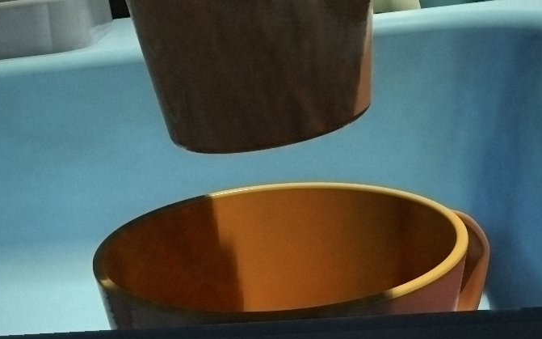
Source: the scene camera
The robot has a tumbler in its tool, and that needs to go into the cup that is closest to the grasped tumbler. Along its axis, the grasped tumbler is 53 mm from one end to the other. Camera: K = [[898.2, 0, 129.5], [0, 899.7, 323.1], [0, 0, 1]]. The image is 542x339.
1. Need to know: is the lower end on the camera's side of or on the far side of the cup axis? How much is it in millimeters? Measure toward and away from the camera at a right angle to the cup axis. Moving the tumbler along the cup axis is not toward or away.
1 mm to the far side
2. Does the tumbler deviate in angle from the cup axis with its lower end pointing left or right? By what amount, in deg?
5° right
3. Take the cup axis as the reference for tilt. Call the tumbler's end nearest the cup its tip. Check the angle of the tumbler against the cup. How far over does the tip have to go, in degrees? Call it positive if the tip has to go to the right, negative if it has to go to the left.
-5°
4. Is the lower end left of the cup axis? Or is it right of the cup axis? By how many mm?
1 mm right
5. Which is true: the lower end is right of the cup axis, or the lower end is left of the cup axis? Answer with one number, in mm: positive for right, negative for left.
1
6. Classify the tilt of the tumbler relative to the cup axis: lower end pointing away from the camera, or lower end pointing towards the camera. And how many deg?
1° away
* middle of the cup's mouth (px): [273, 237]
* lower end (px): [269, 122]
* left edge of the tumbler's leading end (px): [171, 140]
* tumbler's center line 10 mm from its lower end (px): [259, 56]
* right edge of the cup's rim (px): [453, 223]
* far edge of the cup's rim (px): [269, 186]
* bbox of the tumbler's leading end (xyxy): [171, 93, 372, 156]
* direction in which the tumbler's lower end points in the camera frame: [0.21, 0.88, 0.42]
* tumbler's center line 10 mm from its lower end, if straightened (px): [264, 55]
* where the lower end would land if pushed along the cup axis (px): [276, 236]
